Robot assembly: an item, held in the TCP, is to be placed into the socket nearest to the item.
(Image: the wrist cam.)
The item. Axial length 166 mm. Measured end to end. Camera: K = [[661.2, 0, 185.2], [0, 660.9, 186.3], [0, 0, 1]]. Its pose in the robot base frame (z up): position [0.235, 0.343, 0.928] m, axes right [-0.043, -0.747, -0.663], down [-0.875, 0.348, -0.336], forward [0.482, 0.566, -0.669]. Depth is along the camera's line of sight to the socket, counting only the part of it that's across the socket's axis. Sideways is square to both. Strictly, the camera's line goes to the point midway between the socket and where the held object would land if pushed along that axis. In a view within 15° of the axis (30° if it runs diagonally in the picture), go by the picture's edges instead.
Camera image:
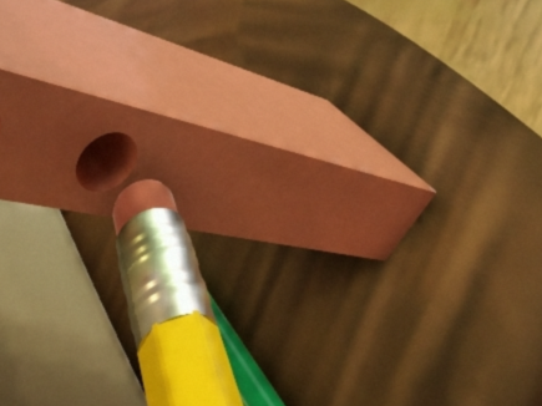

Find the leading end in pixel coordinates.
(141, 200)

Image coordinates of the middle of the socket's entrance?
(107, 162)

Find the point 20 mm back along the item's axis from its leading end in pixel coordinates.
(182, 356)

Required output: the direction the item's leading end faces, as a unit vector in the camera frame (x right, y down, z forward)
[-0.22, -0.63, 0.74]

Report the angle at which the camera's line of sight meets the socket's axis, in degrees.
40°

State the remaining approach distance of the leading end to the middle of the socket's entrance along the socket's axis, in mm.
11.1 mm

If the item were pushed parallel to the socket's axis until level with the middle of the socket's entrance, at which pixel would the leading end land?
(105, 144)

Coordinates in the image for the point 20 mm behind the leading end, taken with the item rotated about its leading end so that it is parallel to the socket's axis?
(230, 339)

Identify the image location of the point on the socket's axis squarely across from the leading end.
(141, 218)

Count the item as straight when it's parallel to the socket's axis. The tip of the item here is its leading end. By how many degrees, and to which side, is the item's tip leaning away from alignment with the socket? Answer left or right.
12 degrees, right

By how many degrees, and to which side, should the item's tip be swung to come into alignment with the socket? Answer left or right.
12 degrees, left

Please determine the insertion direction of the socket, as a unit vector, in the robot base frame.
[0.86, 0.51, 0.00]

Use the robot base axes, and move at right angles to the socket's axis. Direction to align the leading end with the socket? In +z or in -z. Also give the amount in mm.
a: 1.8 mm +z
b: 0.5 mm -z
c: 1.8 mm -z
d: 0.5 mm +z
c

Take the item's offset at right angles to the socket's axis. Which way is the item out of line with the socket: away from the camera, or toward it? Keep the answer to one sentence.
It is out of line toward the camera.

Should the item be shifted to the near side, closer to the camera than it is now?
No
